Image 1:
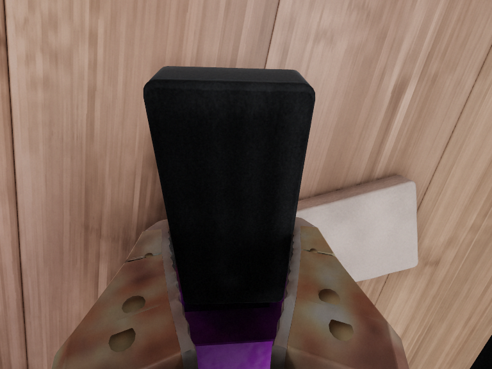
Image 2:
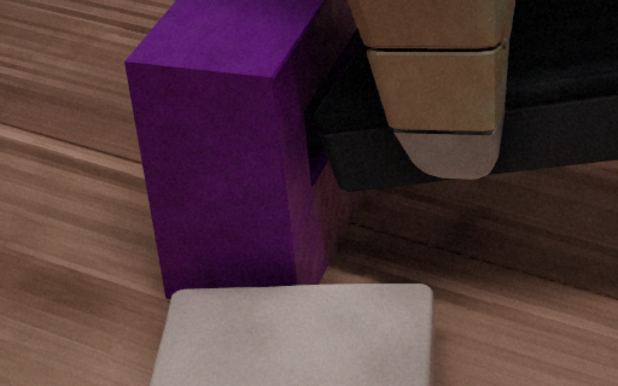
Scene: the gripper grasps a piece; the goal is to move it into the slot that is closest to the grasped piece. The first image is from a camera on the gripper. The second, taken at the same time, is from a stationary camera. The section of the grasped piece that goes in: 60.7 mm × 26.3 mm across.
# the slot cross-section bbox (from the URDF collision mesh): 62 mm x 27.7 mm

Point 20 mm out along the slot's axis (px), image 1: [226, 267]

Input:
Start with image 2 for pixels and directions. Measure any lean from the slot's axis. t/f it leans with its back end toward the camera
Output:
true

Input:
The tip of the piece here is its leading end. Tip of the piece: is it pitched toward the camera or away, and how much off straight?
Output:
Away, 8.7°

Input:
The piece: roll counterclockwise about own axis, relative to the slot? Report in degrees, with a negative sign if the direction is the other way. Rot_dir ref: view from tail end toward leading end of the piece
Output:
-1.5
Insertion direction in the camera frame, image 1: [0.00, 0.94, 0.33]
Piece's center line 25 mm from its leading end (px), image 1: [234, 260]
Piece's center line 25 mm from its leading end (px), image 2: [428, 96]
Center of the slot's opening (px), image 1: [227, 293]
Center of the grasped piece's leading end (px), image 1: [234, 285]
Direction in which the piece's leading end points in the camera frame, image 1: [-0.02, 0.82, 0.57]
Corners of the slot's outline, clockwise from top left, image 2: [367, 10], [373, 84], [311, 189], [303, 111]
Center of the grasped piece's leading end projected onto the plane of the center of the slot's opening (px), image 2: [335, 104]
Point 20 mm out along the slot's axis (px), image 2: [402, 104]

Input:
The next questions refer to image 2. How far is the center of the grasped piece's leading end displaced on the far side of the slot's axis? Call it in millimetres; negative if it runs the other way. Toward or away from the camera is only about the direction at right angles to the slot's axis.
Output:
-4.0

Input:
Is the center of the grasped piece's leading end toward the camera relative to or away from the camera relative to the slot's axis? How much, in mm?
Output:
Toward, 4.0 mm
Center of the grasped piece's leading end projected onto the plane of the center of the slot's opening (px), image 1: [234, 293]

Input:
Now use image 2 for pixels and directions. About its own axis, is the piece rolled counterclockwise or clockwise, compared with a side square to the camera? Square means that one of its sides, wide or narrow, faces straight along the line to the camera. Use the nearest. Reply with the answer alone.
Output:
Counterclockwise

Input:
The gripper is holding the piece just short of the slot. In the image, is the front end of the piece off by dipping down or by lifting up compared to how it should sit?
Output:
down

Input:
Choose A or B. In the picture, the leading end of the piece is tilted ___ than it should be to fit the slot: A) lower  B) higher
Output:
A
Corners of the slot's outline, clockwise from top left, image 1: [182, 281], [270, 277], [277, 306], [175, 312]
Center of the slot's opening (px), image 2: [340, 97]
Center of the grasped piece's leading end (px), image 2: [354, 106]

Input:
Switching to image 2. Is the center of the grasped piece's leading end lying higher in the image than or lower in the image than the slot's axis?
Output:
Lower

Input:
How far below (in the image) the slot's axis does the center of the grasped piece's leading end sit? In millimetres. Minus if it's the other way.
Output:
2.5

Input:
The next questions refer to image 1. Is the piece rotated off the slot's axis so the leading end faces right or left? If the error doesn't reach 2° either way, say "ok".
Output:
ok
